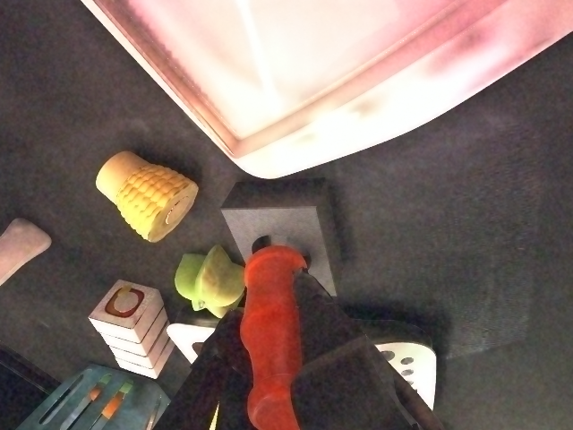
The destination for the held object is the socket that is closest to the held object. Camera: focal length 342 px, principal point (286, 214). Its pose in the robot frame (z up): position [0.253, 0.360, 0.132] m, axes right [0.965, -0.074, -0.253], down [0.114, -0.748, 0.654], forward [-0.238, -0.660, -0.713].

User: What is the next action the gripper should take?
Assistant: Tilt the held object's back end 13° left and 20° farther from the camera, pivoting on its leading end. Shift the held object 0.7 mm farther from the camera. Then push it straight in.

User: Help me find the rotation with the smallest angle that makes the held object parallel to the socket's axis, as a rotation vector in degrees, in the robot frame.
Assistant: [15, -18, 0]

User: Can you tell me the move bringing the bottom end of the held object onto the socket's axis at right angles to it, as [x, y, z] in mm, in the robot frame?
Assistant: [0.0, -0.7, 0.0]

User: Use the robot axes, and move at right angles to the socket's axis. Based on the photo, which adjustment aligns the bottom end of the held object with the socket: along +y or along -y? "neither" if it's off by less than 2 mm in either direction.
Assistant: neither

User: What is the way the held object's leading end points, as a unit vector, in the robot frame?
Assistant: [-0.31, -0.25, -0.92]
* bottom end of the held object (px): (276, 269)
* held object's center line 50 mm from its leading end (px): (279, 350)
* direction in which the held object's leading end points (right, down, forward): [-0.05, -0.45, 0.89]
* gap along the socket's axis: 9.1 mm
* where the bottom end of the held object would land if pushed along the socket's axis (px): (281, 255)
